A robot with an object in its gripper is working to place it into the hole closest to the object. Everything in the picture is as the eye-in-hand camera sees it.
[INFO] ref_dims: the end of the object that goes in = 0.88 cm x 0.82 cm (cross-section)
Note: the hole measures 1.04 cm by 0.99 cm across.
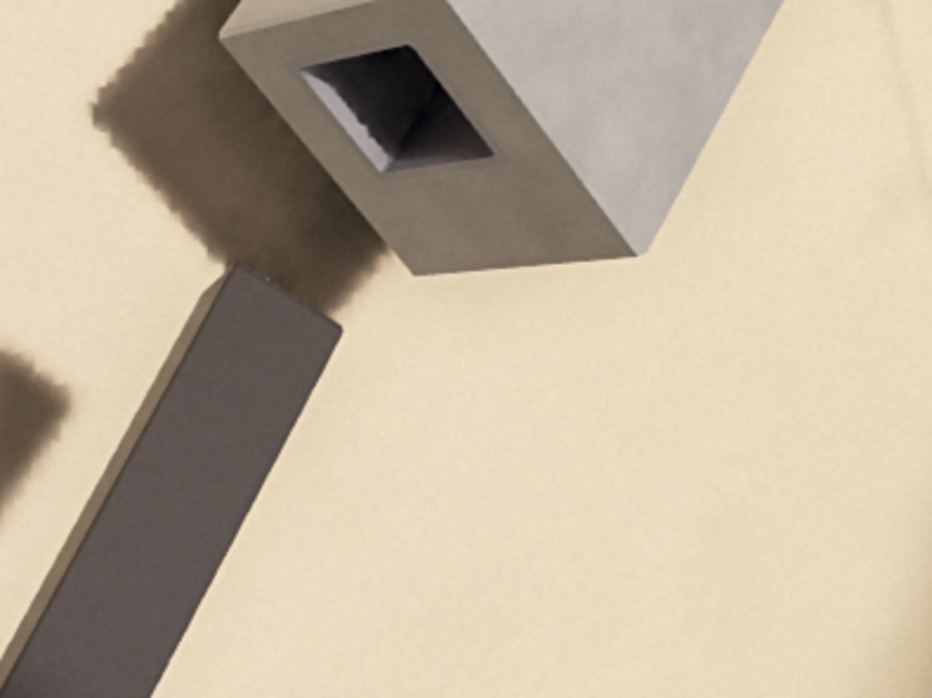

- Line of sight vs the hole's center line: 55 deg
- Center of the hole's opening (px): (395, 111)
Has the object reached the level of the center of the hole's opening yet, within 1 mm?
No
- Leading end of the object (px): (274, 306)
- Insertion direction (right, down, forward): [0.51, -0.75, 0.42]
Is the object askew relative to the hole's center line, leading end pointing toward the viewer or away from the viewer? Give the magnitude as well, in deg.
11 deg toward
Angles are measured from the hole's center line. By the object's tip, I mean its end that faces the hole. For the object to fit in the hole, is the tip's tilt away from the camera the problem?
No
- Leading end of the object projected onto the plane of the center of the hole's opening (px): (398, 111)
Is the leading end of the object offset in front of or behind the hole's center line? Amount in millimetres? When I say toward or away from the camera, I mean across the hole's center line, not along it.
0.2 mm in front
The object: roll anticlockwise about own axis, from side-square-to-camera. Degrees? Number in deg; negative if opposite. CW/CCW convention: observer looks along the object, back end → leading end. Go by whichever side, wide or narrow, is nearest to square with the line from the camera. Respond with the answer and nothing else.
-7
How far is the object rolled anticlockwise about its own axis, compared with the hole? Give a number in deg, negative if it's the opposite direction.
26
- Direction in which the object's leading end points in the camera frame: [0.49, -0.84, 0.24]
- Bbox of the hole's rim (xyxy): [296, 43, 496, 173]
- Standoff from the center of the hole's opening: 16.8 mm
